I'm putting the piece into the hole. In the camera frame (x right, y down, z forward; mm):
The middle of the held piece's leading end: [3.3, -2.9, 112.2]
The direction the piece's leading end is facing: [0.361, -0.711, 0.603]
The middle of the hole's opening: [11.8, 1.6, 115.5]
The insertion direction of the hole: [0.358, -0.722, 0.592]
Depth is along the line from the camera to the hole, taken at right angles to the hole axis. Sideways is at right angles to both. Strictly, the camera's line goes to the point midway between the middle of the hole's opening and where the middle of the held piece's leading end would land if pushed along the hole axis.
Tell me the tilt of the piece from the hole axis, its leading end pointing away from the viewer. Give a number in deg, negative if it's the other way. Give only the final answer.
0.8
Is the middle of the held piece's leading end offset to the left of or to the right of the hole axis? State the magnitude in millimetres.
9 mm left
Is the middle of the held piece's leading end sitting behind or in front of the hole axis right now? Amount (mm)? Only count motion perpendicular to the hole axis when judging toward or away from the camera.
4 mm in front
